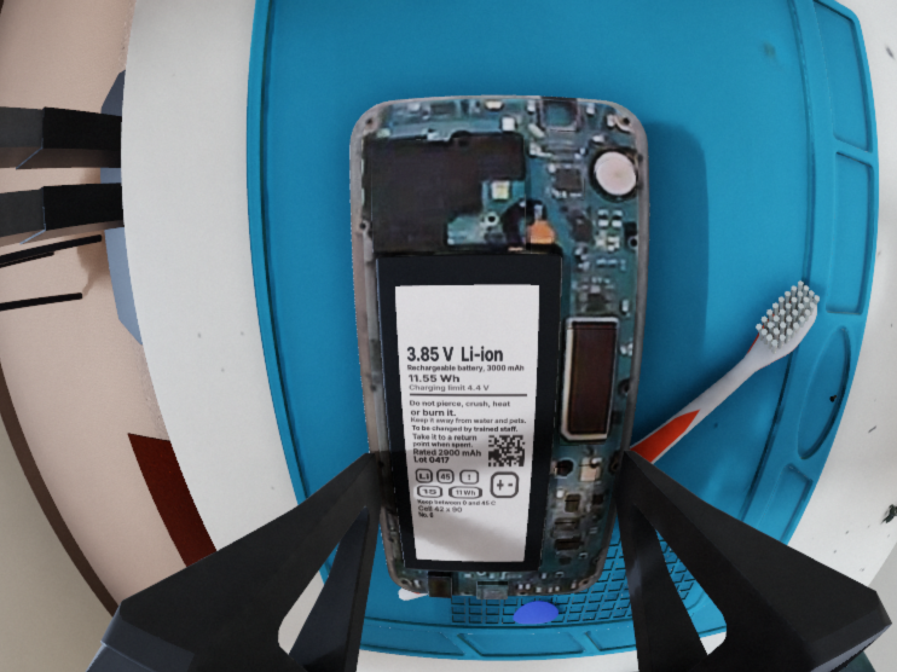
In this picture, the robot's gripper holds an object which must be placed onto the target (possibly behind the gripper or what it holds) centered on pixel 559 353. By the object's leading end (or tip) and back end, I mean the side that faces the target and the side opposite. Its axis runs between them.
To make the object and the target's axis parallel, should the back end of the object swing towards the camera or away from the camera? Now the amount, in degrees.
Away, 3°

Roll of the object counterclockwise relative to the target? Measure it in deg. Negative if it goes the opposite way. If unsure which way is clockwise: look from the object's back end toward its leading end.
1

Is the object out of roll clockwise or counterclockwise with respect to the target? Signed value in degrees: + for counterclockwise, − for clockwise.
1

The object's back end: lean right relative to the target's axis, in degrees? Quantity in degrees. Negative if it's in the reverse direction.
1

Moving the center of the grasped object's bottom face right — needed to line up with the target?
Yes

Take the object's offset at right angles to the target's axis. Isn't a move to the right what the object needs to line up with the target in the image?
Yes

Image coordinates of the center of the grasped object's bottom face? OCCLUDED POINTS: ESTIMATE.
(501, 396)

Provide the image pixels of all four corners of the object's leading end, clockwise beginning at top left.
(352, 107), (643, 107), (596, 587), (392, 587)

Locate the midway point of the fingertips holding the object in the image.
(499, 472)

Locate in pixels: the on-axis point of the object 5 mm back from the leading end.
(502, 404)

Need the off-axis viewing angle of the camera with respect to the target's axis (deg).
21°

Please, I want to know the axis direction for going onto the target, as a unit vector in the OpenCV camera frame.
[0.06, -0.31, 0.95]

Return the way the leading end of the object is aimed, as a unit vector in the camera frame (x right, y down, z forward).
[0.06, -0.26, 0.96]

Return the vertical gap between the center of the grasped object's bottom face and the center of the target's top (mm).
24.6 mm

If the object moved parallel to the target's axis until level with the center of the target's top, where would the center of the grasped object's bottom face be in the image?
(499, 362)

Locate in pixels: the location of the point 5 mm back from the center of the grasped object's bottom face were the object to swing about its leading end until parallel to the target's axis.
(501, 405)
